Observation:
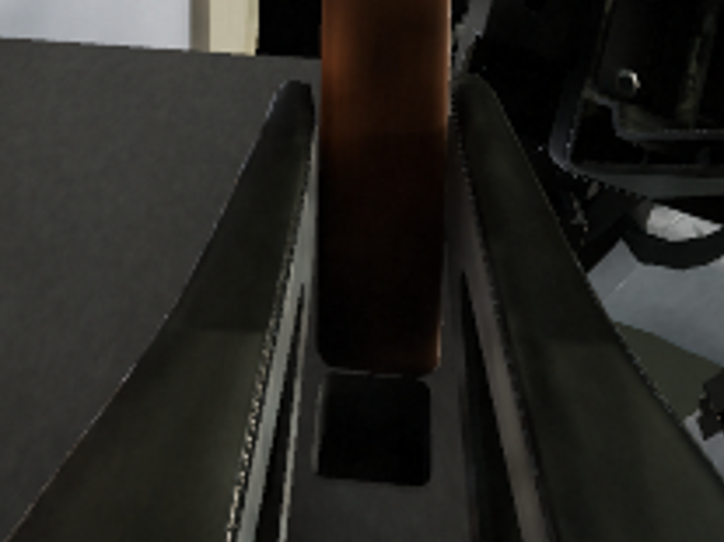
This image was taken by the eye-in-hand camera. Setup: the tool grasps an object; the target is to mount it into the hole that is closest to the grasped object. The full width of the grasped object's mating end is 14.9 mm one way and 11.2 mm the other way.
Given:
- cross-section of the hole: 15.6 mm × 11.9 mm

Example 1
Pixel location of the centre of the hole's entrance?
[373, 426]
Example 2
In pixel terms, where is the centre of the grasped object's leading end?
[379, 339]
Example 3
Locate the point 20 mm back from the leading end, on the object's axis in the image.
[384, 207]
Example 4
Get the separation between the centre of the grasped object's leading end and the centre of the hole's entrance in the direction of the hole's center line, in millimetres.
19
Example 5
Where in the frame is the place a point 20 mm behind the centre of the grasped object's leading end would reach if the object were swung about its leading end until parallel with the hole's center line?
[385, 238]
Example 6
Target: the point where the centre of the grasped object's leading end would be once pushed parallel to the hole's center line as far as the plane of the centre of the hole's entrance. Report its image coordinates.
[374, 419]
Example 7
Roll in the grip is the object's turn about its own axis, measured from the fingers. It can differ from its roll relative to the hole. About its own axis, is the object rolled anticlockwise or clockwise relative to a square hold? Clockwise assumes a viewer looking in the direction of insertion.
Clockwise
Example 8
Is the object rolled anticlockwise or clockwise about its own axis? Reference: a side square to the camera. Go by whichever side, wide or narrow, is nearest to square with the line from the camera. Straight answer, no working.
Clockwise
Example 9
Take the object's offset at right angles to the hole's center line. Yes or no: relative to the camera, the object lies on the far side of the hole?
Yes
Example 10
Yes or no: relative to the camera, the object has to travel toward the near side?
Yes
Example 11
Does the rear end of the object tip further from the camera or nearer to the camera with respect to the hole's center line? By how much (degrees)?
12 degrees further
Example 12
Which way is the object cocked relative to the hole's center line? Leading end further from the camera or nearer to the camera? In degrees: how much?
12 degrees nearer
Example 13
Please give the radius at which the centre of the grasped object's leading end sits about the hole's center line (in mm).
1
